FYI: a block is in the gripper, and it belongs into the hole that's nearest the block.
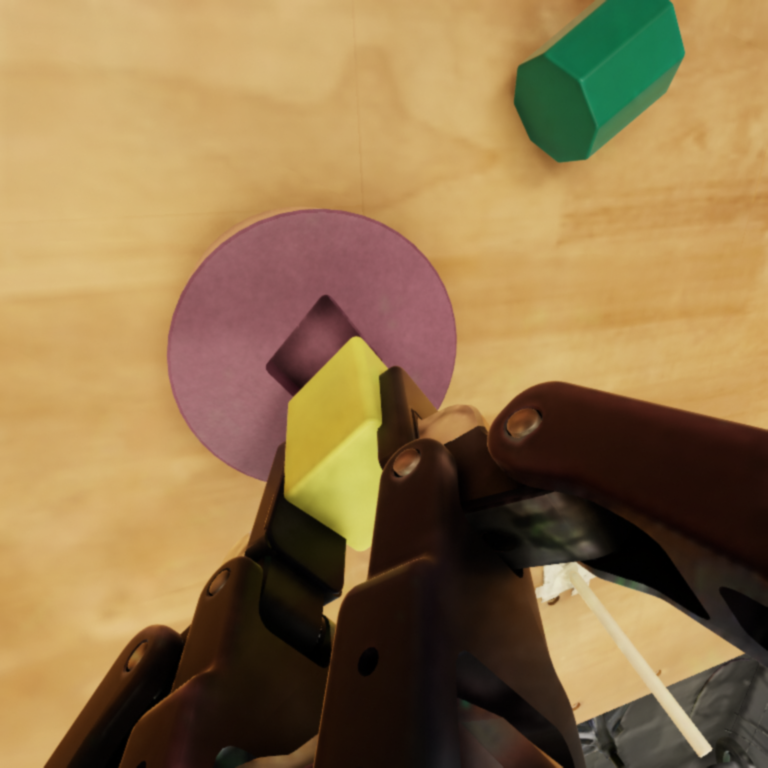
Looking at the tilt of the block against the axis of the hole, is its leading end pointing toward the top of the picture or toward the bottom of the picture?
up

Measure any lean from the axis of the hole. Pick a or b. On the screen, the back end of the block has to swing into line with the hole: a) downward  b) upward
b

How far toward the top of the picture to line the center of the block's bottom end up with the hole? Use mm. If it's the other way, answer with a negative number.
3.6

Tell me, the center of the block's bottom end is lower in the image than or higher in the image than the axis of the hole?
lower

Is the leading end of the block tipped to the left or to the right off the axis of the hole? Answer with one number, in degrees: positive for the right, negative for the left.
10

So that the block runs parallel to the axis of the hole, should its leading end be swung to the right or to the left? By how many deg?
left, 10°
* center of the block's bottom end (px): [353, 401]
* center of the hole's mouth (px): [326, 363]
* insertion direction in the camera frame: [-0.31, -0.36, 0.88]
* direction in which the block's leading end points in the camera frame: [-0.13, -0.56, 0.82]
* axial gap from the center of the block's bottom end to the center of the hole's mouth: 22.7 mm
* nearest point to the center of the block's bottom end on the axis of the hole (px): [342, 390]
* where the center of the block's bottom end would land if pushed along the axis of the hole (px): [335, 373]
